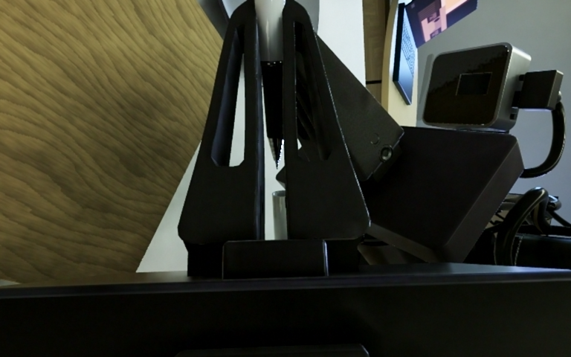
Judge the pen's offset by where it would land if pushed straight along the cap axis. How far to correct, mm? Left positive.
-1.8 mm
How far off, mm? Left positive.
1.8 mm
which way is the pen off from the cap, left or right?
left
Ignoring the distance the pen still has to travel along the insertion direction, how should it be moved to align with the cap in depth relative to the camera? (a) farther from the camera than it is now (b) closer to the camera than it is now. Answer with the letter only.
a
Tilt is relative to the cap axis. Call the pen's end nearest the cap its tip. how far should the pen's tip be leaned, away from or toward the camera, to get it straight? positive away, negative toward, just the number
-9°
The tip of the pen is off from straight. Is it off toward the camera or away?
away
